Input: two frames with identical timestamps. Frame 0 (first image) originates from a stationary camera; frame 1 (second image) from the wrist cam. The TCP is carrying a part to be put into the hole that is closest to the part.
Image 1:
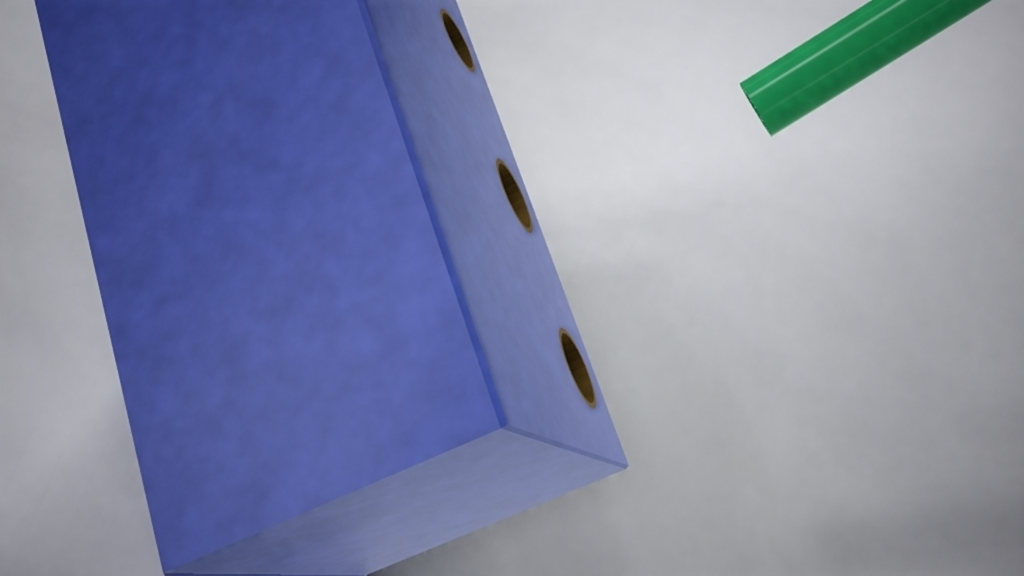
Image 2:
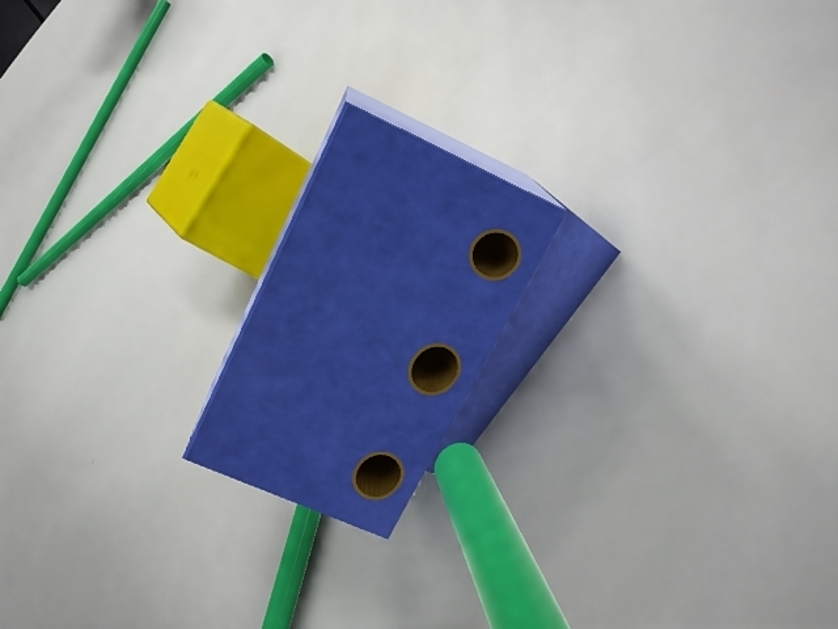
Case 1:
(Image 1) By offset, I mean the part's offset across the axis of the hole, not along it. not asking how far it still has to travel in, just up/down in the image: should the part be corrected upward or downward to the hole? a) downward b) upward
b
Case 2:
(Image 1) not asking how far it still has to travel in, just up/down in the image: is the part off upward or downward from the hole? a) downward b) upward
a
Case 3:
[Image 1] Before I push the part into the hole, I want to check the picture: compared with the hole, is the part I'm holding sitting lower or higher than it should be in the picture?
lower
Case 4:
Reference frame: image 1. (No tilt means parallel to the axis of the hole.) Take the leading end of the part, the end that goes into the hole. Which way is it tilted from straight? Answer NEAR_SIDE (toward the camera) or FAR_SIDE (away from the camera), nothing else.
NEAR_SIDE
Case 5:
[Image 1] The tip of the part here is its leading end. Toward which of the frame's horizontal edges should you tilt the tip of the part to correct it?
Toward the top edge
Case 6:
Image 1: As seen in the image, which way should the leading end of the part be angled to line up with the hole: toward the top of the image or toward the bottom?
top
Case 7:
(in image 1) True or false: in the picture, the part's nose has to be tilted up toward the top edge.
True
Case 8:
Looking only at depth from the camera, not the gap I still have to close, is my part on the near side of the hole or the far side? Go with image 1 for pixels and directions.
It's on the far side.
